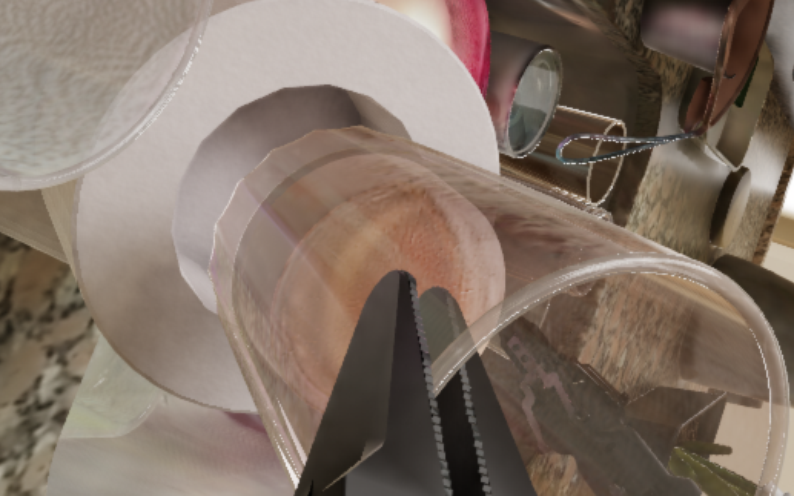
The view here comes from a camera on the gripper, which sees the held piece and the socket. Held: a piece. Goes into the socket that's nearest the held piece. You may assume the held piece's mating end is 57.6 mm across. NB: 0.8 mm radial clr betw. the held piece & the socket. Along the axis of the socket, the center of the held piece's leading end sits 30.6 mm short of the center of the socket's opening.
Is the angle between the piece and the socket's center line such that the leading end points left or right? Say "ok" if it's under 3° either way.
ok
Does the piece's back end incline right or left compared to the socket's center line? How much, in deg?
right, 1°
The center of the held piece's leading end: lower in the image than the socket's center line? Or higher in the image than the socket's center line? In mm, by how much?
higher, 4.7 mm
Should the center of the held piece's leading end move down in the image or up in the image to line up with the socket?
down
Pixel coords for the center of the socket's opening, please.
(306, 213)
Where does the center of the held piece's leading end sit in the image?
(333, 246)
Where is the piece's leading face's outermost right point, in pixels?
(447, 222)
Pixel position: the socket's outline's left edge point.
(171, 238)
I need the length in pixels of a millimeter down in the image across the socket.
4.2
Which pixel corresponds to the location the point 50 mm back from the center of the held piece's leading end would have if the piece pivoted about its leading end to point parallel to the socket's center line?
(443, 359)
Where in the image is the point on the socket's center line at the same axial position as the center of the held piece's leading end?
(356, 263)
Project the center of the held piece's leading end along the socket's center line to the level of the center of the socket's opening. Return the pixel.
(284, 196)
